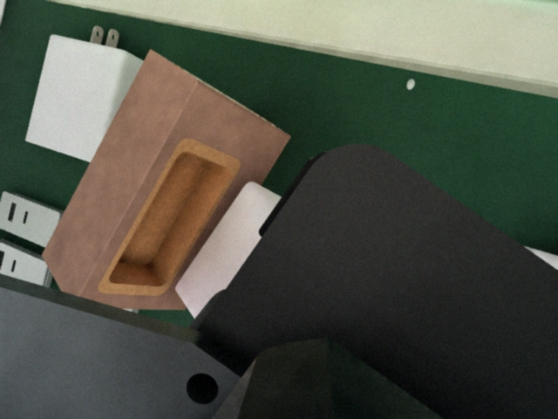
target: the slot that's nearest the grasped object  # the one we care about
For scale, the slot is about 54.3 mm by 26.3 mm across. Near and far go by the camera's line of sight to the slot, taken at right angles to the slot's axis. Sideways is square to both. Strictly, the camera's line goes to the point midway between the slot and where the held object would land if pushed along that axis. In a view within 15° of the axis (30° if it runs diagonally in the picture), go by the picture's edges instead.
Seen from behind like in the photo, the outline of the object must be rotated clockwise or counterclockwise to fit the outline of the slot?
counterclockwise
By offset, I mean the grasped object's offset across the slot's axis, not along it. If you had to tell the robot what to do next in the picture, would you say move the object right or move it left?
I'd say move it left.
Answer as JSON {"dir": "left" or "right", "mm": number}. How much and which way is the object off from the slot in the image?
{"dir": "right", "mm": 11}
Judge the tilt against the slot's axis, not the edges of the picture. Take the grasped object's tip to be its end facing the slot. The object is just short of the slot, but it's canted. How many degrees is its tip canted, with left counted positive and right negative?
-3°
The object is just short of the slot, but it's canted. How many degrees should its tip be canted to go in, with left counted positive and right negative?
+3°
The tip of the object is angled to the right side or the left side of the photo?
It is angled to the right side.
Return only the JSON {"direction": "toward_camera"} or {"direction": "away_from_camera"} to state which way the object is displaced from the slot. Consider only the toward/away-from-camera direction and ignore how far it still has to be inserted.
{"direction": "away_from_camera"}
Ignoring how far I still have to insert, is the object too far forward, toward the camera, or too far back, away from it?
It's too far back.
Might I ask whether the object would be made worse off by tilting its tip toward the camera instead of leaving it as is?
No
